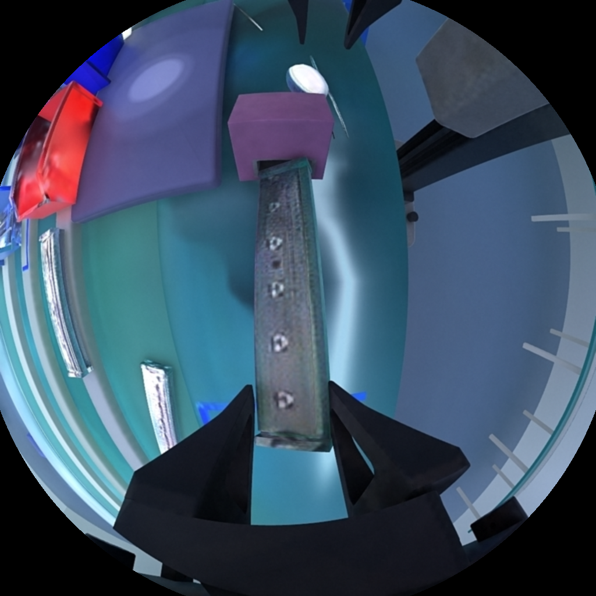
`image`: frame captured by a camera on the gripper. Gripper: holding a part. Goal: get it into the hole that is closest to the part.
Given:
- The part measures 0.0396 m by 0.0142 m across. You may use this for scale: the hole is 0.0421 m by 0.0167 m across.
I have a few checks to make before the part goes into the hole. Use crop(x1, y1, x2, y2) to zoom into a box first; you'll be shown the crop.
crop(150, 120, 400, 370)
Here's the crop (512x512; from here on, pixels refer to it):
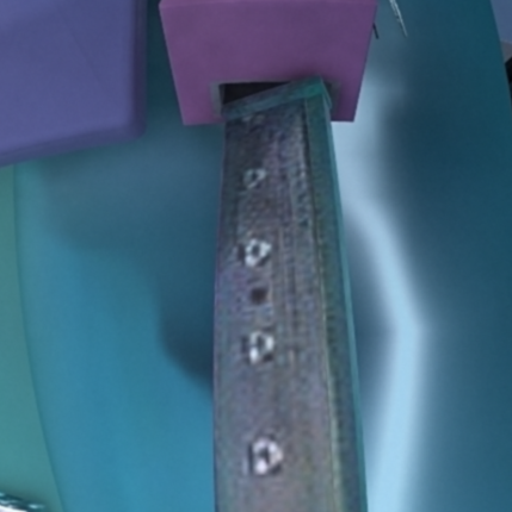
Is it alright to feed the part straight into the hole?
Not yet. Twist the part 22° clockwise, as seen from its tail end. Then push it straight in.
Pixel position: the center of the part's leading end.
[275, 100]
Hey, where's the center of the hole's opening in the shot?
[275, 97]
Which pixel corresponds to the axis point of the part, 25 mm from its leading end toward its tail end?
[276, 144]
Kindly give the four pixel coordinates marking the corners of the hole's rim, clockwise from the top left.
[218, 83], [331, 82], [327, 113], [222, 114]
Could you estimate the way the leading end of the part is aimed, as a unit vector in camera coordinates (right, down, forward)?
[-0.05, -0.95, 0.29]
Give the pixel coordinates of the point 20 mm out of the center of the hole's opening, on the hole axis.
[275, 132]
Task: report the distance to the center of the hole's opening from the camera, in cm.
18.3 cm
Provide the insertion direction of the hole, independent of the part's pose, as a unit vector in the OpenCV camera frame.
[-0.04, -0.96, 0.27]
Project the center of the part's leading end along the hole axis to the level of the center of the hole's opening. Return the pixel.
[275, 97]
